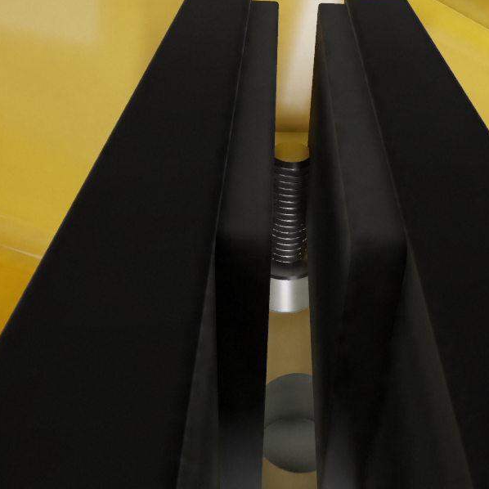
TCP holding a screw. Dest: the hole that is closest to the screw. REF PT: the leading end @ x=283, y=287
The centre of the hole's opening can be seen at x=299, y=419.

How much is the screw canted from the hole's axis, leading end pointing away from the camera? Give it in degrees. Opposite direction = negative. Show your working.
If it were straight, the screw would be seen about 42° from end-on
It's seen about 47° from end-on
Its back end leans 47 - 42 = 5° farther from the camera, so its leading end points closer to the camera
Answer: -5

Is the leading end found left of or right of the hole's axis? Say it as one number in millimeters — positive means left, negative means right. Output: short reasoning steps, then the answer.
Leading end at x=283, y=287, hole at x=299, y=419
Gap along the axis ≈ 29.9 mm
Pushed straight in, it lands at x=276, y=422
Its miss has a component of 22.9 px left
Scale that way ≈ 6.34 px/mm
Offset = 22.9 / 6.34 = 3.6 mm
Answer: 3.6

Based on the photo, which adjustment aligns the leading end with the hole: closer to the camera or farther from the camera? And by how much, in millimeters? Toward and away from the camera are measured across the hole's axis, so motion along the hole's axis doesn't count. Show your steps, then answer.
Leading end at x=283, y=287, hole at x=299, y=419
Gap along the axis ≈ 29.9 mm
Pushed straight in, it lands at x=276, y=422
Its miss has a component of 5.7 px closer to the camera
Scale that way ≈ 6.41 px/mm
Offset = 5.7 / 6.41 = 0.9 mm
Answer: farther, 0.9 mm
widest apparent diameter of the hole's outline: 101 px
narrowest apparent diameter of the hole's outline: 97 px
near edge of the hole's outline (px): x=296, y=472
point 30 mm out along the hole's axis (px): x=311, y=284
